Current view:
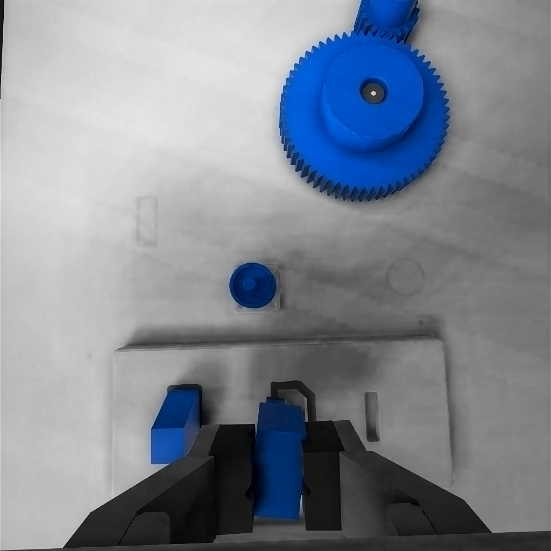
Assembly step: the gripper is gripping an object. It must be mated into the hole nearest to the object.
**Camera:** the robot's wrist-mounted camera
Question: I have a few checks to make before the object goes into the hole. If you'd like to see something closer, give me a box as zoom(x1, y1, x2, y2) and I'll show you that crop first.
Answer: zoom(190, 360, 340, 510)
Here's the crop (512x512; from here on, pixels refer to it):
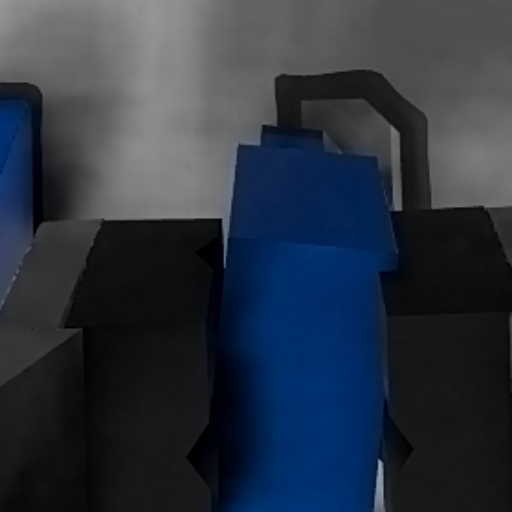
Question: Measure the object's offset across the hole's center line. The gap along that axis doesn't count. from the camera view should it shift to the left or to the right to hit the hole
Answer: to the right
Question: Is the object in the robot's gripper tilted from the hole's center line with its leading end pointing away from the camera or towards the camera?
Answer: Towards
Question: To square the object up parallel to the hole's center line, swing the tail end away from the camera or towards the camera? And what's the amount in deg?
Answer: Towards, 4 degrees
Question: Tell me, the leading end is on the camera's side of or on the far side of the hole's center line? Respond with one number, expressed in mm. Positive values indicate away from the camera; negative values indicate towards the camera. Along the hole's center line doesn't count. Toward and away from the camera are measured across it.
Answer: 0.0
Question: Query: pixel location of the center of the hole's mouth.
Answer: (353, 193)
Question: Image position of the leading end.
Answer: (294, 212)
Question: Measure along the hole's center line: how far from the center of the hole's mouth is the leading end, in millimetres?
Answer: 3.1 mm
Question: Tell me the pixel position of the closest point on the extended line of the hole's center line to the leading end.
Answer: (355, 206)
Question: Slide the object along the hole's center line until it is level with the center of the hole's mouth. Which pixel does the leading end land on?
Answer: (294, 199)
